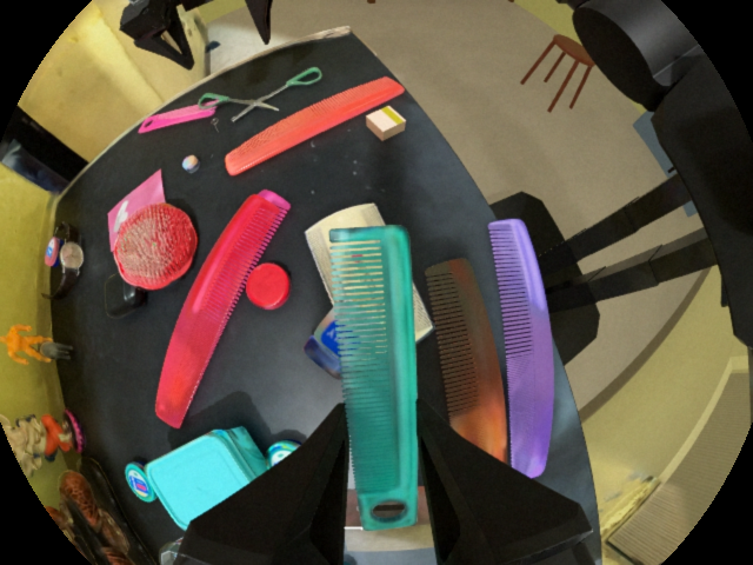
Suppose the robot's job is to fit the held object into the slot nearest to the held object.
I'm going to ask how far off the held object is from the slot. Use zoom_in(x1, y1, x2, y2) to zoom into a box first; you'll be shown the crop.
zoom_in(230, 295, 500, 565)
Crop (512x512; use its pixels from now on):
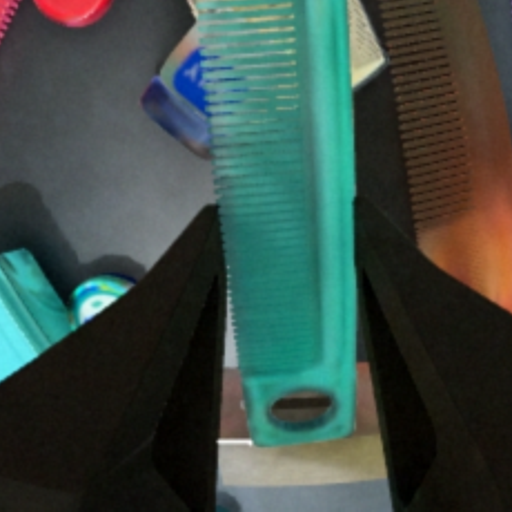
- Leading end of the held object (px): x=304, y=439
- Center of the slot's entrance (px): x=288, y=403
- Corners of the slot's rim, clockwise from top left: x=241, y=398, x=335, y=395, x=336, y=406, x=241, y=409
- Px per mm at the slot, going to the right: 3.2
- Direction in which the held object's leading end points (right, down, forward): [0.07, 1.00, 0.05]
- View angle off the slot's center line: 34 degrees
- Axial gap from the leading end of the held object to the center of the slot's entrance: 10.0 mm
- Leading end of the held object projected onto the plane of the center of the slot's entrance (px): x=303, y=455
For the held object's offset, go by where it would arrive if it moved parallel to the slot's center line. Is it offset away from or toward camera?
Toward
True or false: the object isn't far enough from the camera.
True
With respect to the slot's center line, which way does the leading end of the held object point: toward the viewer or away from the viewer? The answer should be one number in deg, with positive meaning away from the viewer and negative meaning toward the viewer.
-6
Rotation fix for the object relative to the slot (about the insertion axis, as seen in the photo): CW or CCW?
CW
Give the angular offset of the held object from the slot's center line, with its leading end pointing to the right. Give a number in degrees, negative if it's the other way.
3
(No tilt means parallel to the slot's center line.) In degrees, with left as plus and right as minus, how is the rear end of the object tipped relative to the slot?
+3°
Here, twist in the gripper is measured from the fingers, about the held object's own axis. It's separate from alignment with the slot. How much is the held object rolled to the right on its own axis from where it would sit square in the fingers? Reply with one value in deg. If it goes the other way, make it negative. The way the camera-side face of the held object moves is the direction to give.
6
